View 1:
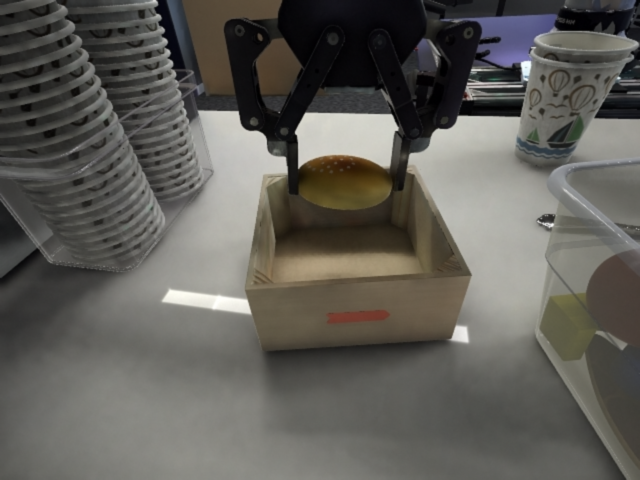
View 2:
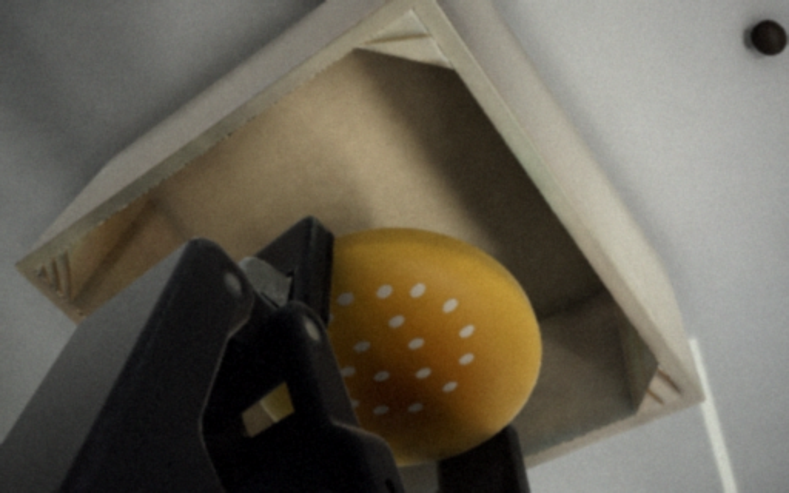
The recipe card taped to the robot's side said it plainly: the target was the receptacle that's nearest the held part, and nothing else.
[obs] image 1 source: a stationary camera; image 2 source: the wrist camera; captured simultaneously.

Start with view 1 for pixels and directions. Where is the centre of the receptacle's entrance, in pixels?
(346, 215)
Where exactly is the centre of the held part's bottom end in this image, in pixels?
(343, 187)
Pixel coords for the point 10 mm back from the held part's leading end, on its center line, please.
(343, 174)
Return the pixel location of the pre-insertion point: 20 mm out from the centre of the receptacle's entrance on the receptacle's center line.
(346, 191)
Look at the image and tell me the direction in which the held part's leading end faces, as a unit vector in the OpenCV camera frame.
[-0.03, 0.82, 0.58]
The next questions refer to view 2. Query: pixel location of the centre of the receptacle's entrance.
(356, 332)
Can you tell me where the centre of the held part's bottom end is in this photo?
(393, 342)
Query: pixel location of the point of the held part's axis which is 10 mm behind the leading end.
(393, 370)
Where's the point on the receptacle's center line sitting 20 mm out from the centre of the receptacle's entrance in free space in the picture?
(343, 385)
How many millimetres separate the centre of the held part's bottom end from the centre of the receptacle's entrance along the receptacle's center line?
14 mm
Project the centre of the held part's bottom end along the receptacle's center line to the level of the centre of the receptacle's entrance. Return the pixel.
(400, 307)
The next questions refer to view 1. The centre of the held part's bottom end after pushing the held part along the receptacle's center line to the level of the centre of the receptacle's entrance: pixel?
(343, 203)
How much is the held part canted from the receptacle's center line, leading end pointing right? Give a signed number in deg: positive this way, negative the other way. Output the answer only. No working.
-4
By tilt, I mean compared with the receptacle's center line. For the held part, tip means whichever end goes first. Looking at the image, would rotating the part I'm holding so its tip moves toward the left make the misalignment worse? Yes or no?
Yes
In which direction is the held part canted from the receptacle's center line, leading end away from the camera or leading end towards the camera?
Towards
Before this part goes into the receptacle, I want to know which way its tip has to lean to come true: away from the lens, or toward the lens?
Away from the lens
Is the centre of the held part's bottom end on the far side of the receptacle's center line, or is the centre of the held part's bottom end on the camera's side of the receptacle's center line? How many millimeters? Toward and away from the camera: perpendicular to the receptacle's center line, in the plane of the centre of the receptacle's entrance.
15 mm to the far side
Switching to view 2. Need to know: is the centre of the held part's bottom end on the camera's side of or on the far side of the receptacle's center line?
Camera's side
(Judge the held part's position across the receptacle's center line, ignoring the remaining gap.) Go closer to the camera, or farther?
Farther.
